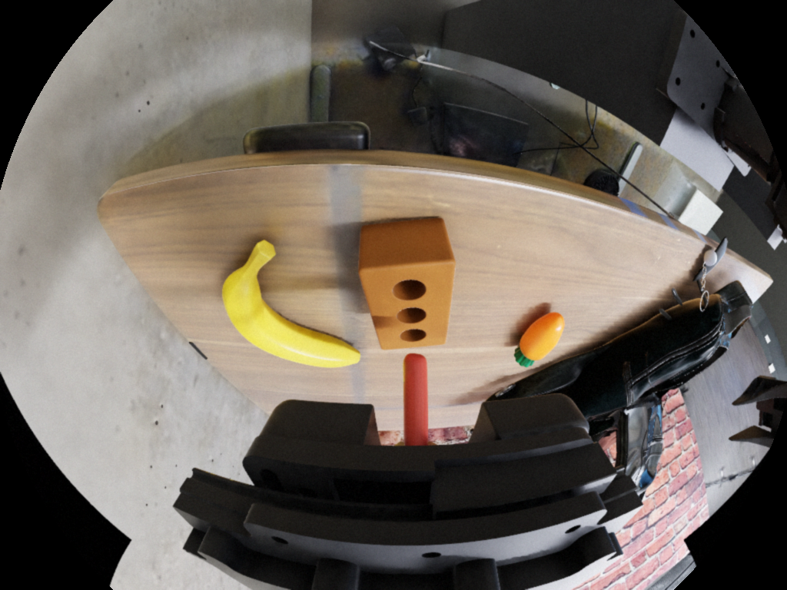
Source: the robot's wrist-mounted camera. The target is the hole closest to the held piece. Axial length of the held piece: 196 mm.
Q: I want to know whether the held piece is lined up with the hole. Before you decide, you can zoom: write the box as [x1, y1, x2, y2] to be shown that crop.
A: [320, 270, 520, 470]
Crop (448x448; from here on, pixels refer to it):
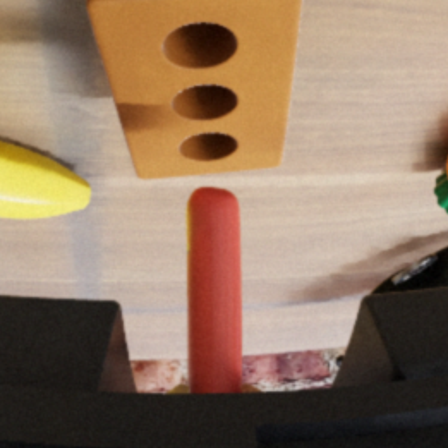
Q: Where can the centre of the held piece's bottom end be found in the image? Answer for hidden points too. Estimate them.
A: (212, 191)
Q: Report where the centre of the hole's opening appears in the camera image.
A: (204, 103)
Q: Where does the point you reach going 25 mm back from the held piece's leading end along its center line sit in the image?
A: (206, 273)
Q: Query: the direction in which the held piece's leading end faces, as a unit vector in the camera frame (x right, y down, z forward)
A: [0.09, -0.78, 0.62]
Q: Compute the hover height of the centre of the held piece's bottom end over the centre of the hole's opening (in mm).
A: 27.3
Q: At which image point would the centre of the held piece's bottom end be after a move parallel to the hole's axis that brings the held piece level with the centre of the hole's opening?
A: (205, 111)
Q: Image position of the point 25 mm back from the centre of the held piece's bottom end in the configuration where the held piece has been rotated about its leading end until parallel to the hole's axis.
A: (219, 274)
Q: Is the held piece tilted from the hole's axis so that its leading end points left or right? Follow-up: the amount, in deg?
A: 7.9° right
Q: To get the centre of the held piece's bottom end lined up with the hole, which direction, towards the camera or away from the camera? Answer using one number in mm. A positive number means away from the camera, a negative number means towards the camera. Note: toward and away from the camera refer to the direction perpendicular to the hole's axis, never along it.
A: -4.4
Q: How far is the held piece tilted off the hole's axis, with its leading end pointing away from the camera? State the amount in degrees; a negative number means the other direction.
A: 1.2
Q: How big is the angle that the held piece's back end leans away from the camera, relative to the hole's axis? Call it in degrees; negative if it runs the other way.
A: -1.2
